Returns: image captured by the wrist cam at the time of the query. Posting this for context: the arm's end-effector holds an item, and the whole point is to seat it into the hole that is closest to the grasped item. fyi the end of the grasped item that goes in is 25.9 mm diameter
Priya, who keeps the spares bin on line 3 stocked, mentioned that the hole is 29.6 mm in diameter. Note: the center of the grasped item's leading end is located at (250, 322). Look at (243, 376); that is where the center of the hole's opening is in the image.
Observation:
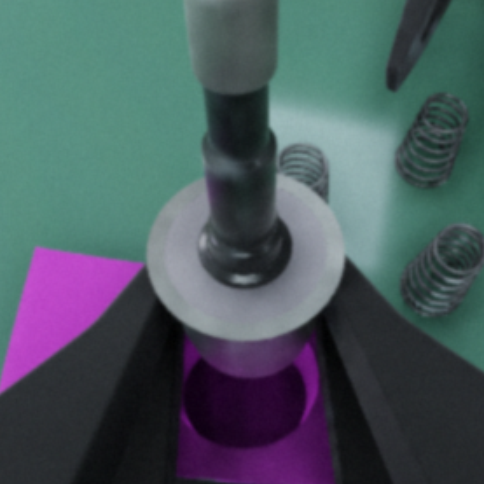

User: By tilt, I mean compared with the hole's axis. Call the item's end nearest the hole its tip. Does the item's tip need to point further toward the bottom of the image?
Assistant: No

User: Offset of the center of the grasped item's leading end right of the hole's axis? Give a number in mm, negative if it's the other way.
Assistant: +1

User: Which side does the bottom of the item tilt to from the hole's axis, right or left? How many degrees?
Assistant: right, 1°

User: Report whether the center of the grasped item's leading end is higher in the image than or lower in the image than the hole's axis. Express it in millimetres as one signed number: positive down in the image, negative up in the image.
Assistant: -11

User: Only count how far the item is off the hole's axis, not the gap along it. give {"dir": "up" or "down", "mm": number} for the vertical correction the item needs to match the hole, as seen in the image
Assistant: {"dir": "down", "mm": 11}
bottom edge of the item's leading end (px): (249, 378)
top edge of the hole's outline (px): (244, 308)

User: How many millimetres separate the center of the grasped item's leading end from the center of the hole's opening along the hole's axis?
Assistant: Unclear when looking along the axis: about 0 to 12 mm. A side view would help.
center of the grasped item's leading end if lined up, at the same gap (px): (243, 375)
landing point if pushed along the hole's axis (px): (250, 324)
